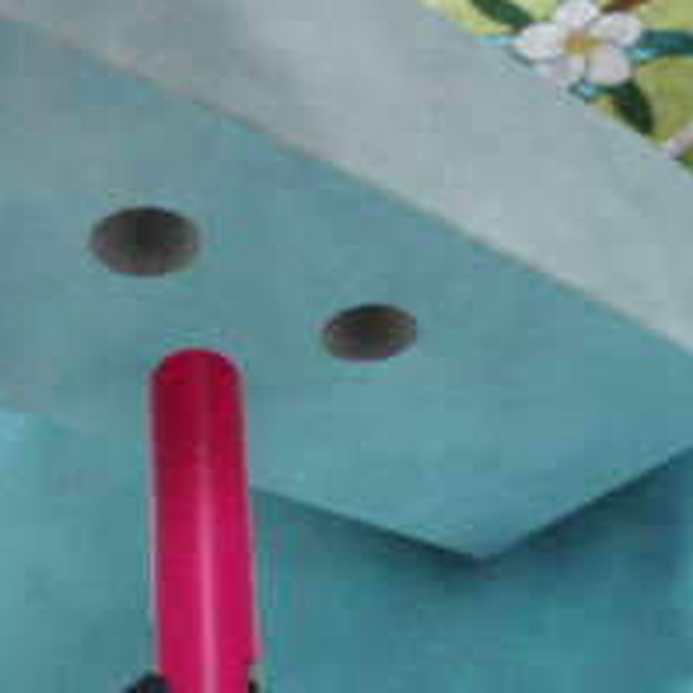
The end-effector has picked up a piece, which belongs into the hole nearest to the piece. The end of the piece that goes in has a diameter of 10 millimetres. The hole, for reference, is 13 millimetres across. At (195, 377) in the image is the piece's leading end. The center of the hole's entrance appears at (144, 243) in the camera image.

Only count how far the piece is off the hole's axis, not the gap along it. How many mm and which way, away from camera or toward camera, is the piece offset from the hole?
1.7 mm away from the camera.

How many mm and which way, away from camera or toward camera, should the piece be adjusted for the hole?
1.7 mm toward the camera.

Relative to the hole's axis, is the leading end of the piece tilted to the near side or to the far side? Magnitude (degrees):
Far side, 8°

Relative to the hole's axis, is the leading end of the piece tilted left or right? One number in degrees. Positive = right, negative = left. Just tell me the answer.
0

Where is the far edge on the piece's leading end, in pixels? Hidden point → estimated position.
(195, 406)

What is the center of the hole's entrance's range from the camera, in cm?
15.9 cm

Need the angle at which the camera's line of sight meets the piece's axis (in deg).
49°

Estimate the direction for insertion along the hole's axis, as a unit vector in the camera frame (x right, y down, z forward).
[-0.03, -0.90, 0.44]

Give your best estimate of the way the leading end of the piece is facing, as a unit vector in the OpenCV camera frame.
[-0.03, -0.83, 0.56]

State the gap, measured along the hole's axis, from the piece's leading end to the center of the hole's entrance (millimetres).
17.4 mm

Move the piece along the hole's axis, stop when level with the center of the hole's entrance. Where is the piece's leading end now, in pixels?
(190, 251)

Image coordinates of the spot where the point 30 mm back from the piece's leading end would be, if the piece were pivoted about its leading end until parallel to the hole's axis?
(204, 634)

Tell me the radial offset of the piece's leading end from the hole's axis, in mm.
5.4 mm
